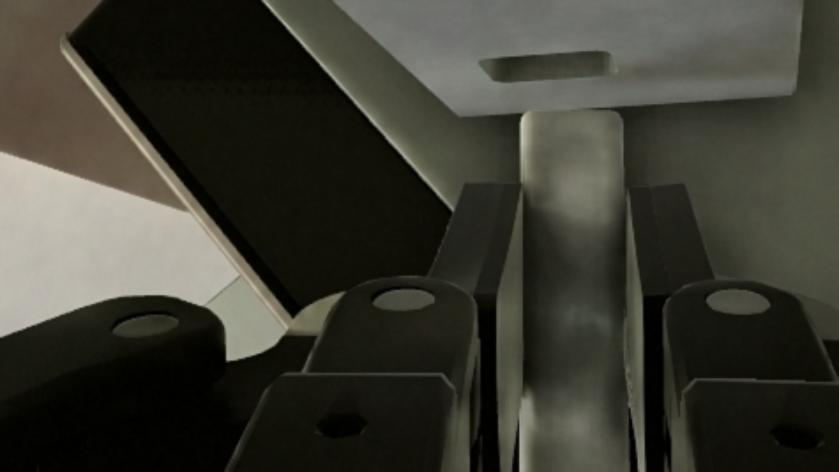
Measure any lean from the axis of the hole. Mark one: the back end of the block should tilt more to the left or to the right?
right
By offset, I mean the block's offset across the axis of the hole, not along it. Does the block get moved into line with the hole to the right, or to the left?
left
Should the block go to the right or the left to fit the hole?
It should go to the left.
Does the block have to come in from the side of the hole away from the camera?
Yes
